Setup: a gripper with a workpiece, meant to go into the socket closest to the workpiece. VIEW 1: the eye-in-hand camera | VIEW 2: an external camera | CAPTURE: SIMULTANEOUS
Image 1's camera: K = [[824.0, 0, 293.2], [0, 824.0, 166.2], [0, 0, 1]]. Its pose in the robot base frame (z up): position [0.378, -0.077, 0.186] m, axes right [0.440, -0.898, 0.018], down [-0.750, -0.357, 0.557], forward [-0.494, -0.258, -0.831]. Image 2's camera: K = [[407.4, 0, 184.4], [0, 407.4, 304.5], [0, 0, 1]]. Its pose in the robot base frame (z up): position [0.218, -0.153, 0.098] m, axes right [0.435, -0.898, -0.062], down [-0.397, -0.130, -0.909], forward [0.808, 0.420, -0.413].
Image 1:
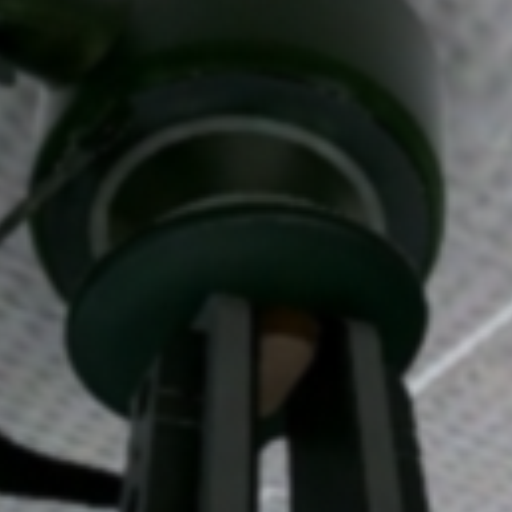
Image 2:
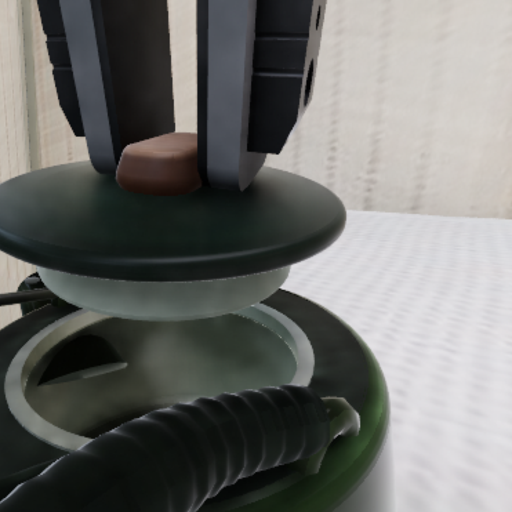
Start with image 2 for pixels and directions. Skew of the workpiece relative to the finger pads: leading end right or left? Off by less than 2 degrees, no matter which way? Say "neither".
neither
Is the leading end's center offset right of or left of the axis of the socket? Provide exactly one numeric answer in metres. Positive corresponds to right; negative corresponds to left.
+0.003
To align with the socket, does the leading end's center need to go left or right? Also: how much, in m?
0.003 m left
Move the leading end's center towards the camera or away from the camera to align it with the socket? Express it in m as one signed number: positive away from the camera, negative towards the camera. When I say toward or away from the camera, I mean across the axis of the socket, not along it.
-0.004
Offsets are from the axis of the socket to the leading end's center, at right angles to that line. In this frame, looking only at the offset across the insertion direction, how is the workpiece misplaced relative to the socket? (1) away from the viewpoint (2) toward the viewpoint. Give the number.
1
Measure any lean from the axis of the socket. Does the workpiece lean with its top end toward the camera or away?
toward
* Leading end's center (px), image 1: (246, 286)
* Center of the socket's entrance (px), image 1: (238, 244)
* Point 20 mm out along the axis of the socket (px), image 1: (234, 314)
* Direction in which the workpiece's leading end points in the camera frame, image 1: [-0.10, -0.64, 0.76]
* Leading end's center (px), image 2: (165, 258)
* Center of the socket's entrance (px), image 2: (160, 345)
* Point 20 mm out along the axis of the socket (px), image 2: (150, 250)
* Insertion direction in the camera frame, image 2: [0.06, 0.91, 0.41]
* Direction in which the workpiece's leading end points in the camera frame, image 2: [-0.02, 0.86, 0.51]
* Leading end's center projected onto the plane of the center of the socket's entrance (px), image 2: (172, 335)
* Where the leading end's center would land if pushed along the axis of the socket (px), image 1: (249, 228)
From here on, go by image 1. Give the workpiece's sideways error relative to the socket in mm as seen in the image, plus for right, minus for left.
+2 mm
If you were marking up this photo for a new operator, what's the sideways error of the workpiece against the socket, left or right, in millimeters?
Right, 2 mm
